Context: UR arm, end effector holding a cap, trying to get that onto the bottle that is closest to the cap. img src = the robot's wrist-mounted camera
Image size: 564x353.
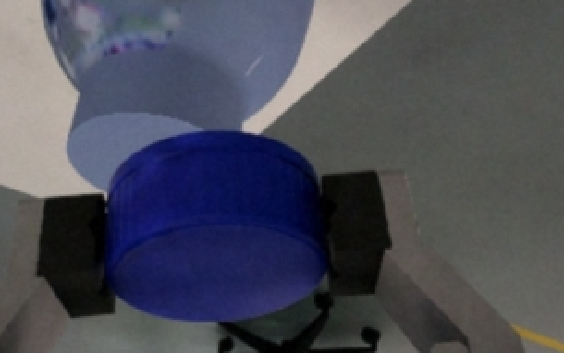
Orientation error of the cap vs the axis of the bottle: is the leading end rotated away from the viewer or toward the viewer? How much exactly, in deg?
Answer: away, 3.1°
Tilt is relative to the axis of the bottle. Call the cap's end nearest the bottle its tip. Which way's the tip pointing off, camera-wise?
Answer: Away from the camera.
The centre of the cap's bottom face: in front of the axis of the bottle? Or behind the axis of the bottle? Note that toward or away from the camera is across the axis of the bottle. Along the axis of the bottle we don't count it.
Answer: in front
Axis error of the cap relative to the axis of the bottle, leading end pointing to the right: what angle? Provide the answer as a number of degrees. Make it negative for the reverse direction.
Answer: -7.0
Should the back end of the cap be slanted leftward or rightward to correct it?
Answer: It should be slanted leftward.
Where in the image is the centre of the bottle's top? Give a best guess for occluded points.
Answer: (152, 164)
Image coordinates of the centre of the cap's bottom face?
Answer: (214, 195)
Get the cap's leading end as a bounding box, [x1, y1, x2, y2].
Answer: [107, 129, 318, 248]
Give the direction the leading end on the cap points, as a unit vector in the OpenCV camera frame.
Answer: [-0.07, -0.82, 0.57]
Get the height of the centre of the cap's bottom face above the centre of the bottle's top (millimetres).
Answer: 9 mm
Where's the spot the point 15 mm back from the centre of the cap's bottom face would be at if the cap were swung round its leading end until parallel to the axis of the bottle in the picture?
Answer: (207, 266)
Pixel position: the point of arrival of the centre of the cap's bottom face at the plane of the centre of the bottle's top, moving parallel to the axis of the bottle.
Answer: (218, 157)
